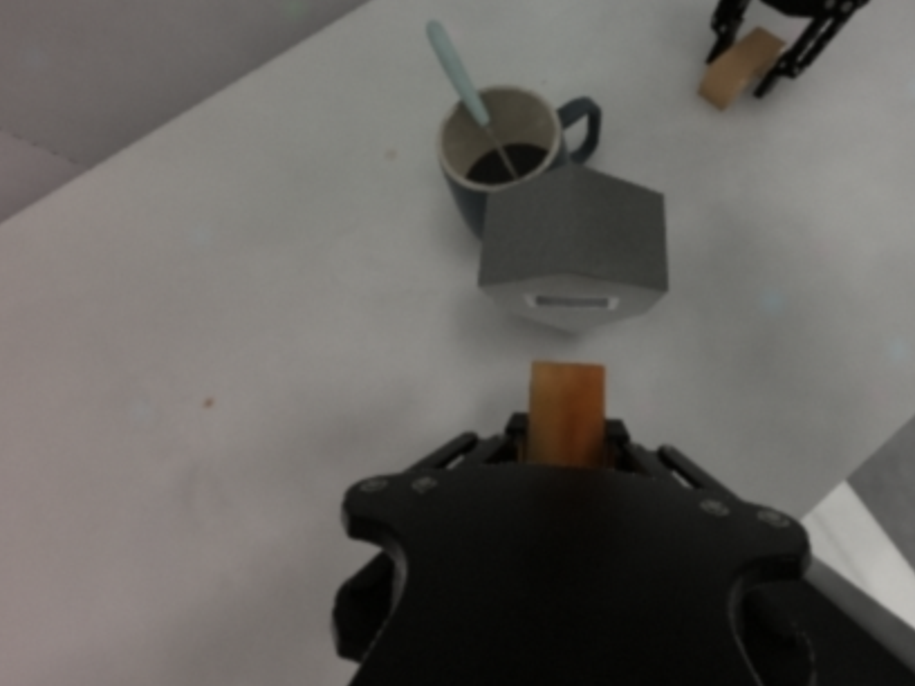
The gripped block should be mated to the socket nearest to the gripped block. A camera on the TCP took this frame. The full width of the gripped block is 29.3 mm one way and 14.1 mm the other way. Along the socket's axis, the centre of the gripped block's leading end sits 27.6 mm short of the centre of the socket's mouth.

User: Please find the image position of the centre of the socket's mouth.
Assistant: (571, 302)
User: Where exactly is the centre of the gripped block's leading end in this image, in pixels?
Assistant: (568, 363)
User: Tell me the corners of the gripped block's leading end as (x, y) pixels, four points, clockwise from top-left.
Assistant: (531, 360), (605, 364), (602, 366), (535, 362)
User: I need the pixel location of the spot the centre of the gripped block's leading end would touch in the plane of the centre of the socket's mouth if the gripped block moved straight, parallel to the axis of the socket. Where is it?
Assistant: (570, 298)
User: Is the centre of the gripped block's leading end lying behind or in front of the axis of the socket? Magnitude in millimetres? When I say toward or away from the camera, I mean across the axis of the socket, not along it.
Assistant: Unclear from this view: somewhere between 20.0 mm in front and 1.0 mm in front. A closer look or another angle would help.
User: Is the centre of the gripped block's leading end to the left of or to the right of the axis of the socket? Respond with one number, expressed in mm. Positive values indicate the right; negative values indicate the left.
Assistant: -0.3
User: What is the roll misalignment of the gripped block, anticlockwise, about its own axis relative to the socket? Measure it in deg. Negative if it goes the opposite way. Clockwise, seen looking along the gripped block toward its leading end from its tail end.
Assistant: 0
